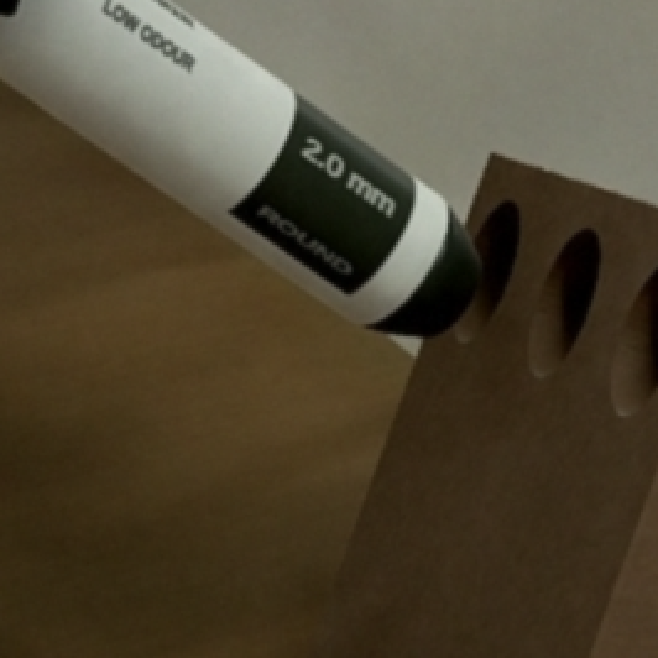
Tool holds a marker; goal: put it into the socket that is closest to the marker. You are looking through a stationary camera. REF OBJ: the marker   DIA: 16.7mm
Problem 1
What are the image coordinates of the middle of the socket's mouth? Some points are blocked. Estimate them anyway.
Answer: [563, 302]
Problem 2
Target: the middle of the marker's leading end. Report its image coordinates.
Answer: [452, 298]
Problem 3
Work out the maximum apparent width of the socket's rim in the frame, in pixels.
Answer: 157 px
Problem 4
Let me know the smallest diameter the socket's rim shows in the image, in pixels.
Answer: 52 px
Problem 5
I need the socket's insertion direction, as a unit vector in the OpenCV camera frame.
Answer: [0.89, 0.31, 0.32]
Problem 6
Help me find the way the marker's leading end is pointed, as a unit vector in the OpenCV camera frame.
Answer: [0.74, 0.51, 0.45]
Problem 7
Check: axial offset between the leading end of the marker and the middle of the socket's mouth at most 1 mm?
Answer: no
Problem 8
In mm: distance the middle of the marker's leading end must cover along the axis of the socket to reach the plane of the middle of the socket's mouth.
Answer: 15 mm
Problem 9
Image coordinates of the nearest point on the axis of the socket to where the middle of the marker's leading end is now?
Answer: [444, 259]
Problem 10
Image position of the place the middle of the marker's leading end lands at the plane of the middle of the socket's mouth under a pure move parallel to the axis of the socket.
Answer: [573, 341]
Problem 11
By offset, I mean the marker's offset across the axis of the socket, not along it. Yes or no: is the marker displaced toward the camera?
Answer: Yes
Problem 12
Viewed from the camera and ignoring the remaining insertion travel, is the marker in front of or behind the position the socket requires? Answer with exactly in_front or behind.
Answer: in_front
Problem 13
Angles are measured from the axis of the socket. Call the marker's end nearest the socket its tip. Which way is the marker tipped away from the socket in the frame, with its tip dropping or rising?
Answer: dropping
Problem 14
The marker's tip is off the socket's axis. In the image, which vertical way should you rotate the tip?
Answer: Up
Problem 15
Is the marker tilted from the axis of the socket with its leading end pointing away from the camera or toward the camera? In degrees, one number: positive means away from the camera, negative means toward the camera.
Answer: 8
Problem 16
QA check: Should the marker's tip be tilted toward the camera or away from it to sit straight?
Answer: The tip should be tilted 8° toward the camera.
